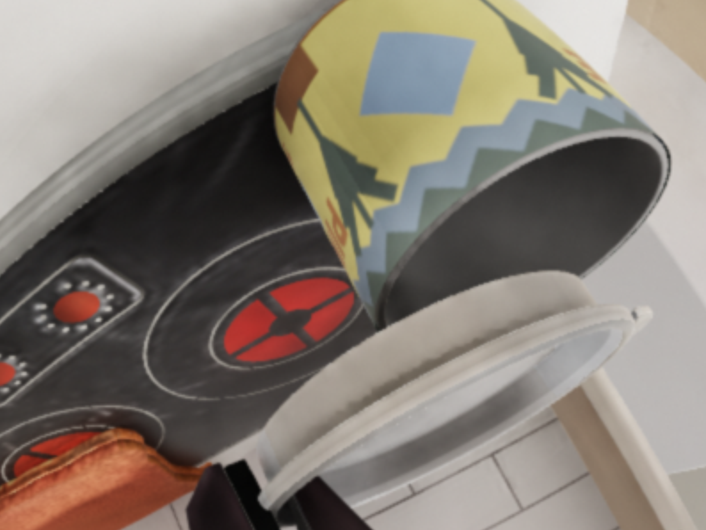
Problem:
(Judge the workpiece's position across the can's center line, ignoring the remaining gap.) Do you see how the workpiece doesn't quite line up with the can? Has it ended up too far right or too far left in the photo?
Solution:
It's ended up too far left.
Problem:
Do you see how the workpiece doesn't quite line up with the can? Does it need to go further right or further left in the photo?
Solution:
It needs to go further right.
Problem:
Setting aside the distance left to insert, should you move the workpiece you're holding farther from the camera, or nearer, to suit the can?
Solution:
Farther
